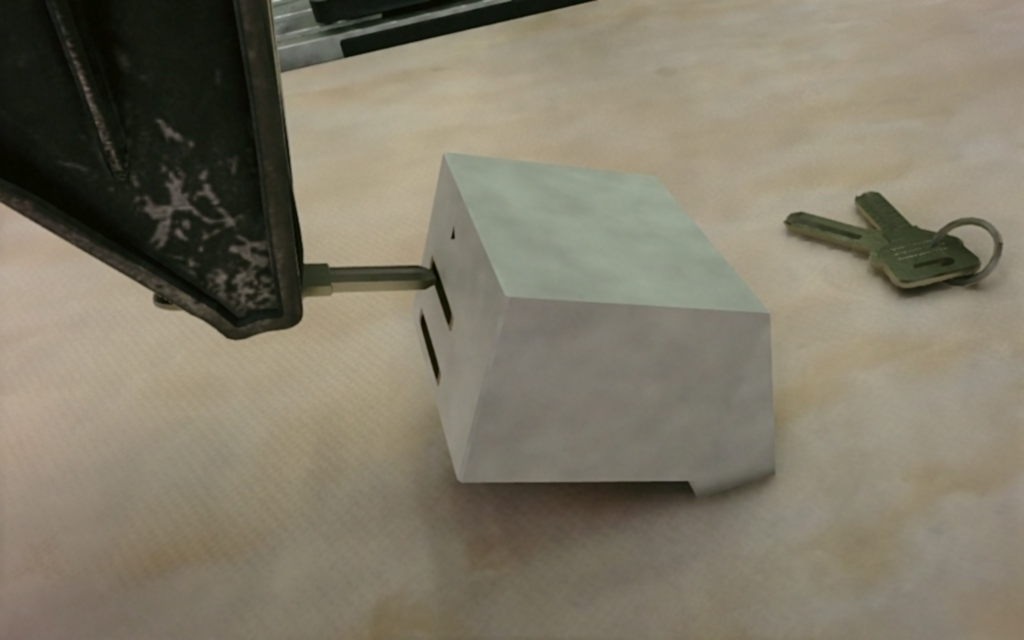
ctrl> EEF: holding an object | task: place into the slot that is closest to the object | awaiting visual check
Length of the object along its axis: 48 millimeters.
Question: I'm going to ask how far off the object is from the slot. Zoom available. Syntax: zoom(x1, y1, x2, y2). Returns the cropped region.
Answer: zoom(230, 130, 490, 390)
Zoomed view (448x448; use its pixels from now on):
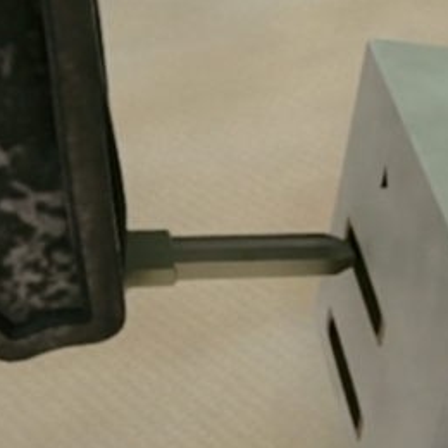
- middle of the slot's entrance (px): (363,279)
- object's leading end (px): (351,252)
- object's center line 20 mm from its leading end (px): (153,257)
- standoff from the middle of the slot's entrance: 1.0 mm
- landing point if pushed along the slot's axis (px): (361,253)
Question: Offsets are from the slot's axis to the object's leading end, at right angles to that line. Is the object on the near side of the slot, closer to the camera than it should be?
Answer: No
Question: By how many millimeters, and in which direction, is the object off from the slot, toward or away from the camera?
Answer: 1.5 mm away from the camera
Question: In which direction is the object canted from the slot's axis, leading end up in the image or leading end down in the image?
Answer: up
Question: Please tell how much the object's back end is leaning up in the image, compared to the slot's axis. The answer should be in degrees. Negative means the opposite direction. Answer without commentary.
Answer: -5
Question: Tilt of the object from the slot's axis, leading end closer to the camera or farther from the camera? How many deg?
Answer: closer, 4°
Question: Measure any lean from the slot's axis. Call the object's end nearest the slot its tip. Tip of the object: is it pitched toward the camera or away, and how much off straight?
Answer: Toward, 4°
